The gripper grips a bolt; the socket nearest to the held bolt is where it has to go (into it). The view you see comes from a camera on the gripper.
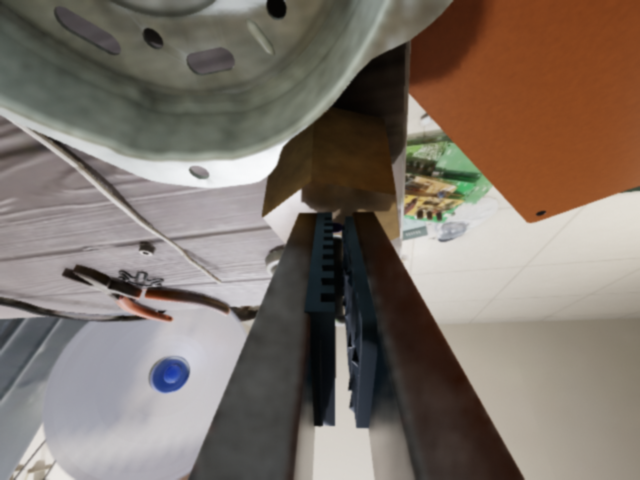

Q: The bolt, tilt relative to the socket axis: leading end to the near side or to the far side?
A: Near side

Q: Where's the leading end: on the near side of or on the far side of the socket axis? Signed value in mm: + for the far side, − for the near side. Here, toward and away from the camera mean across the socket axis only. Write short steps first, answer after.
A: Leading end at (335, 235), socket at (334, 227)
Gap along the axis ≈ 3.0 mm
Pushed straight in, it lands at (335, 227)
Its miss has a component of 0.1 px to the near side
Scale that way ≈ 1.73 px/mm
Offset = 0.1 / 1.73 = 0.1 mm
=> -0.1

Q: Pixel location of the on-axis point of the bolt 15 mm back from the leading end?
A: (336, 285)

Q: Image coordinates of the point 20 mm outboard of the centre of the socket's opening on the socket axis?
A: (334, 289)

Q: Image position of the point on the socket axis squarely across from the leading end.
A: (334, 236)
